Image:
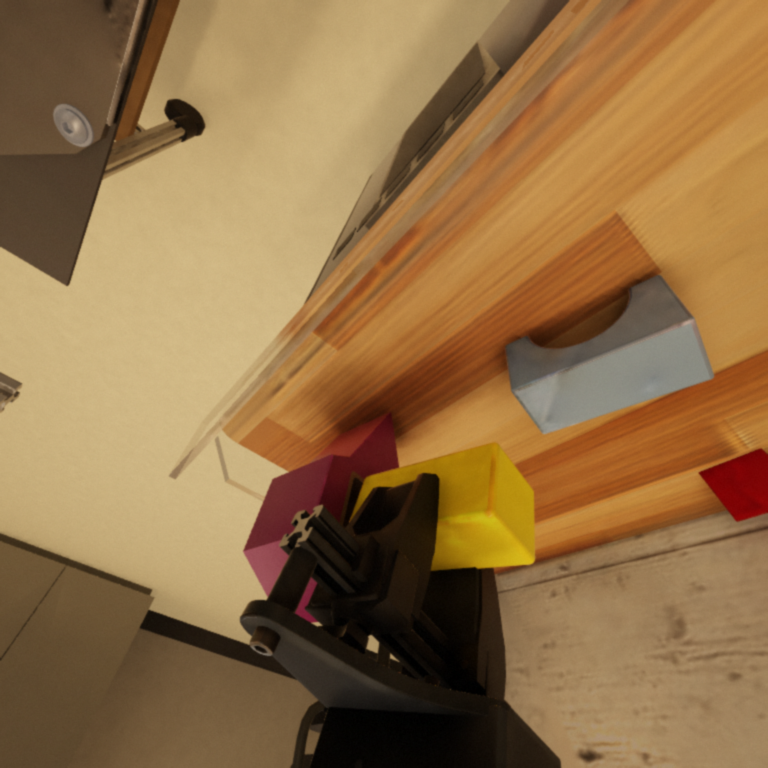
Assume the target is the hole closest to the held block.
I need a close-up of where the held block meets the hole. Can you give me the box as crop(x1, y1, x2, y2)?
crop(280, 420, 540, 680)
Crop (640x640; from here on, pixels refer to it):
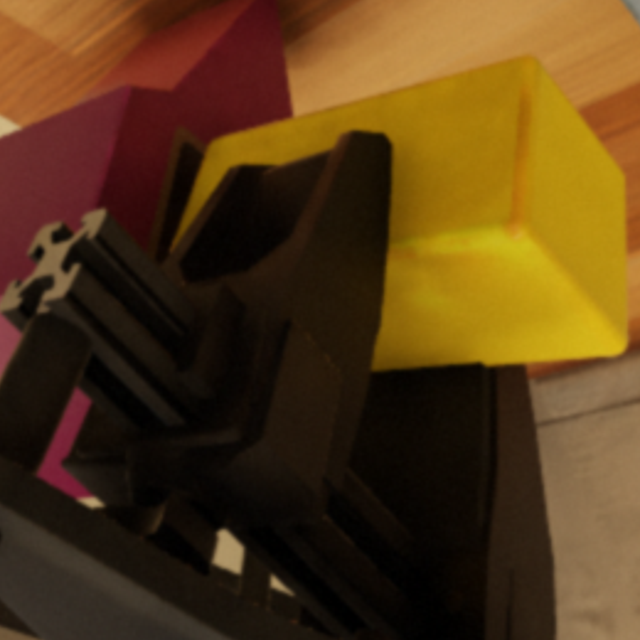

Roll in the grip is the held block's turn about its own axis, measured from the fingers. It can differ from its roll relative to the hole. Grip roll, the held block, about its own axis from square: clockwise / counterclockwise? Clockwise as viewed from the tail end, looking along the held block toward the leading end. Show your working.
Across its leading end, its midline runs from [210, 341] to [257, 185]
Square in the fingers, that would run from [204, 336] to [261, 191]
So it's rolled about 6° counterclockwise
Answer: Counterclockwise

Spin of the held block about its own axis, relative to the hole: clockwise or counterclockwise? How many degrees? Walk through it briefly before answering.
Across its leading end, its midline runs from [210, 341] to [257, 185]
Matched to the hole, that would run from [214, 344] to [253, 182]
So it's rolled about 5° clockwise
Answer: 5 deg clockwise
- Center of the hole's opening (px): [224, 262]
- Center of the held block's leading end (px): [235, 258]
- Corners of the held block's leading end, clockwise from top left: [206, 136], [304, 232], [265, 387], [151, 291]
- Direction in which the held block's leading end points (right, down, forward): [-0.76, 0.33, 0.56]
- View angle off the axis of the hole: 52 deg
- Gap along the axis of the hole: 2.3 mm
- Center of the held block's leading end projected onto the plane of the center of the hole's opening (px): [224, 261]
